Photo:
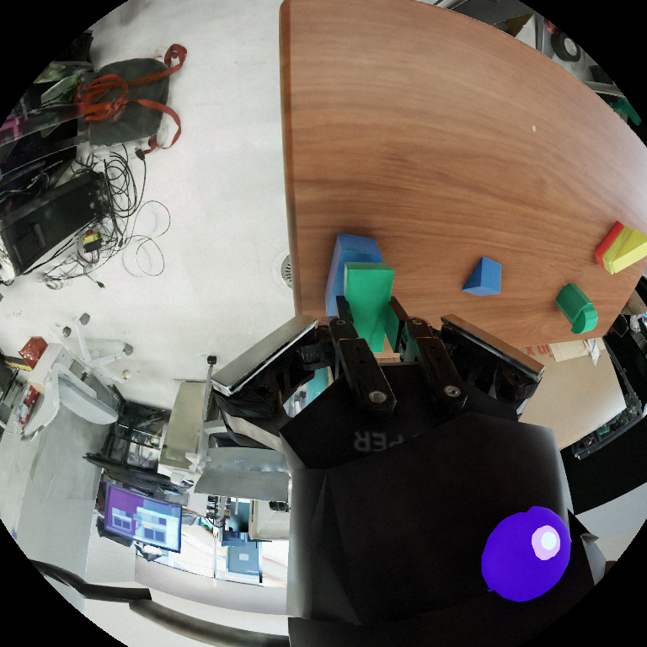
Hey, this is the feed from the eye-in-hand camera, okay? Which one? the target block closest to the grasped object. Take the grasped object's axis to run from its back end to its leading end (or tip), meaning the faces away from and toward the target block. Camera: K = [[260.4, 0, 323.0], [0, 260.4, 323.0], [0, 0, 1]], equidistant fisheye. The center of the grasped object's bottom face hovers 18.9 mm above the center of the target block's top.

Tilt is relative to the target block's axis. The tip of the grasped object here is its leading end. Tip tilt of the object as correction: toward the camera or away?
As correction, the tip should be tilted 13° toward the camera.

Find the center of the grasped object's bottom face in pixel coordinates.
[363, 304]

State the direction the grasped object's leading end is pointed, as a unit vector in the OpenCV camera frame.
[-0.03, -0.51, 0.86]

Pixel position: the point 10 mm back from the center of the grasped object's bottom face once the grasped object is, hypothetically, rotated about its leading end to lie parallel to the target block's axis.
[365, 314]

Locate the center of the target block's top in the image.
[352, 288]

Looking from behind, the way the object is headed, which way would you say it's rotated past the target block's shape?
Counterclockwise.

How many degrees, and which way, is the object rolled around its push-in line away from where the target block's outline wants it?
9° counterclockwise.

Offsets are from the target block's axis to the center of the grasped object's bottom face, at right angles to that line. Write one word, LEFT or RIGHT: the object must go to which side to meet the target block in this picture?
LEFT

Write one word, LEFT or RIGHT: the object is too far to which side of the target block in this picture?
RIGHT

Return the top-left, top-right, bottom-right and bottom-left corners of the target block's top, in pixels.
[341, 249], [383, 256], [361, 320], [325, 316]

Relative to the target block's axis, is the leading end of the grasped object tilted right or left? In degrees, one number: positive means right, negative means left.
-3

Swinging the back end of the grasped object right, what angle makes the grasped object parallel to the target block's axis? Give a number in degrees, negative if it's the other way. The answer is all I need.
-3

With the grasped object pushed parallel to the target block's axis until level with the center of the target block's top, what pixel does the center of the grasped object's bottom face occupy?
[359, 288]

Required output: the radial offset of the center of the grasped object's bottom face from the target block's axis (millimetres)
5.0
